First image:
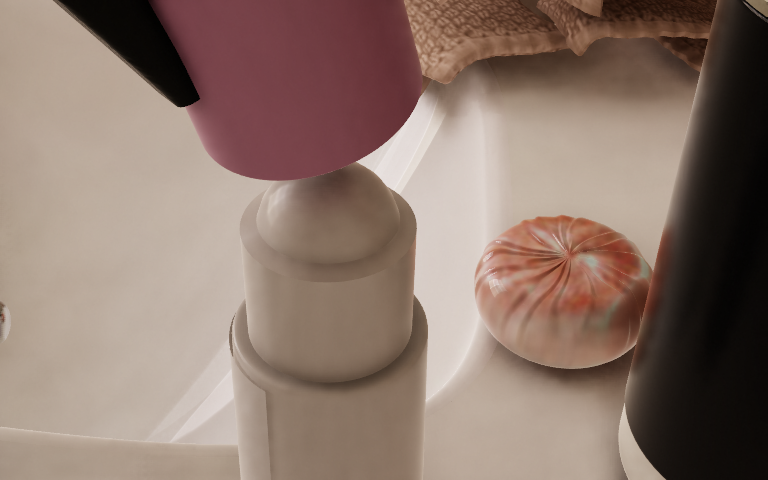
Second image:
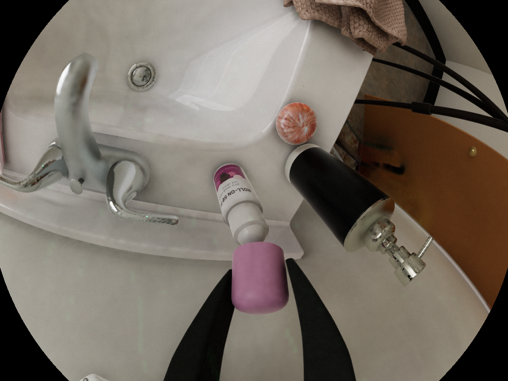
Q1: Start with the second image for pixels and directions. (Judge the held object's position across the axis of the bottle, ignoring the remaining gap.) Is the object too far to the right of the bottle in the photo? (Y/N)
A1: N
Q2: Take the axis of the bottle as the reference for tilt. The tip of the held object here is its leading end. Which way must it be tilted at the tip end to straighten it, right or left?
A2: left
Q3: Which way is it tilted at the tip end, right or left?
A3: right
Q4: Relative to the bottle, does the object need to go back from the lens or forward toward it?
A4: Back from the lens, 2.9 mm.
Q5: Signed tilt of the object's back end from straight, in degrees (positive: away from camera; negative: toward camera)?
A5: +2°
